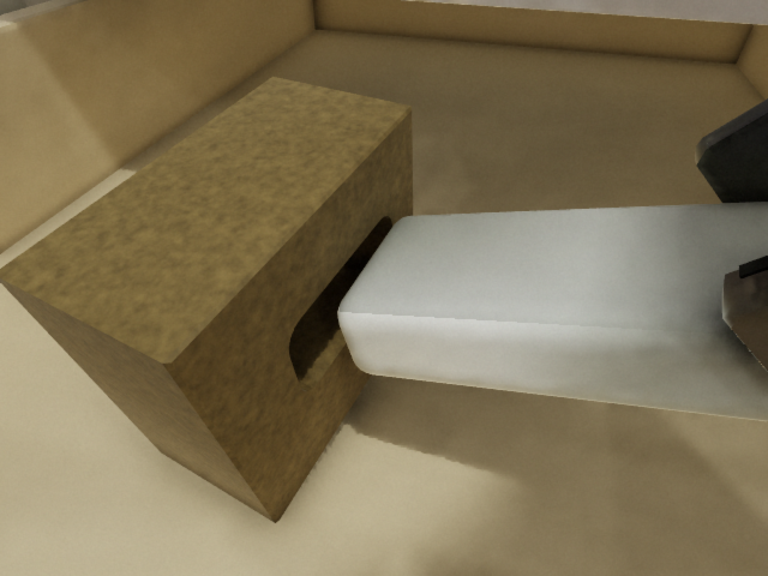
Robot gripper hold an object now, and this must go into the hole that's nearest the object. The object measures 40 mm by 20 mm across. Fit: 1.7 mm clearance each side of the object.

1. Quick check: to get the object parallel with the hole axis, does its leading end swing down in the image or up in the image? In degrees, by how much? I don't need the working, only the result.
up, 16 degrees

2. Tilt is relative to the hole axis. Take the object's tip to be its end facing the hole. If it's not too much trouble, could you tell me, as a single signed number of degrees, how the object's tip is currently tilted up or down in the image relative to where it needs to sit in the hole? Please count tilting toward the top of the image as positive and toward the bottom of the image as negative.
-16°

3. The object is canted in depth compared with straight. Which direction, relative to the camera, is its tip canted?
Away from the camera

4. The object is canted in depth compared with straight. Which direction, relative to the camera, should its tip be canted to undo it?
Toward the camera

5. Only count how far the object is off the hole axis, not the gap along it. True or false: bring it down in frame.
True

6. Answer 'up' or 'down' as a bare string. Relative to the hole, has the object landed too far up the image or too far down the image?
up

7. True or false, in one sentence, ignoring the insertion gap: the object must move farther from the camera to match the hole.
False, it must not move farther from the camera.

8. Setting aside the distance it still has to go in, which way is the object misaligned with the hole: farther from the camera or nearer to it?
Farther

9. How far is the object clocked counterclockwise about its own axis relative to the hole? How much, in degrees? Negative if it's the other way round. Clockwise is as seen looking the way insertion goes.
-7

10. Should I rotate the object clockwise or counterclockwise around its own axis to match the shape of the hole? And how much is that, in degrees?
counterclockwise, 7 degrees

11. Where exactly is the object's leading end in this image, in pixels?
(374, 288)

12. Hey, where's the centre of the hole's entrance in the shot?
(349, 300)

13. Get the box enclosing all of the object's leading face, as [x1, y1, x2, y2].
[332, 222, 406, 363]

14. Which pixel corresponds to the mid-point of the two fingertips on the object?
(726, 256)

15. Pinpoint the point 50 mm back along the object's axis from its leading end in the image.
(610, 296)

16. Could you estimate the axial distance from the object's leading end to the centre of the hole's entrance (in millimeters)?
3.9 mm

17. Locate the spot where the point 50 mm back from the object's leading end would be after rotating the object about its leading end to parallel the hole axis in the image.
(595, 370)

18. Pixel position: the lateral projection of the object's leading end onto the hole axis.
(364, 306)
